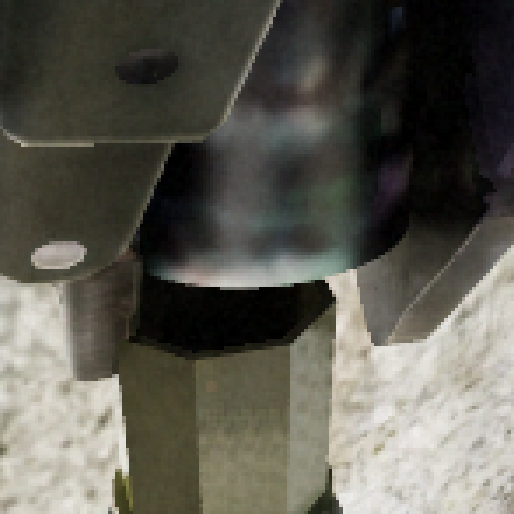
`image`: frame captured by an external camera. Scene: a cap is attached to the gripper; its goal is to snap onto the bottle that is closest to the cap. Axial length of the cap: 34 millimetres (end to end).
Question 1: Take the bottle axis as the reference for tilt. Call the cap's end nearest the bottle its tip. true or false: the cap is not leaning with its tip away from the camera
true
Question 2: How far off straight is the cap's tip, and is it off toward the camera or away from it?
3°, toward the camera
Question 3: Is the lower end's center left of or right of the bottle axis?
right
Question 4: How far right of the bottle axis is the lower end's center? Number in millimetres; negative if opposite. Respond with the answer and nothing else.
4
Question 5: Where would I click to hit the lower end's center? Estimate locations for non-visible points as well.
(255, 220)
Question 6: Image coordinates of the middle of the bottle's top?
(215, 295)
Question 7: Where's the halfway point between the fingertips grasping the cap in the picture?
(235, 284)
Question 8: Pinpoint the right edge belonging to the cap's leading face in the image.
(408, 211)
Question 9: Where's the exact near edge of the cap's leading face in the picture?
(259, 288)
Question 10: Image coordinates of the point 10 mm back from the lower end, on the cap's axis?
(254, 119)
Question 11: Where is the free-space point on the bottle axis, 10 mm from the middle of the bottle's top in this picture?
(212, 204)
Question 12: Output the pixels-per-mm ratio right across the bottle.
9.3
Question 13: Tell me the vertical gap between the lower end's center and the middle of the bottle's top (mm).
7 mm
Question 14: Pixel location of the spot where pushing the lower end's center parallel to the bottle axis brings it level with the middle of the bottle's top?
(255, 284)
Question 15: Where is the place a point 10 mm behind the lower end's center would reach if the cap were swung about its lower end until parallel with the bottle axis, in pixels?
(255, 121)
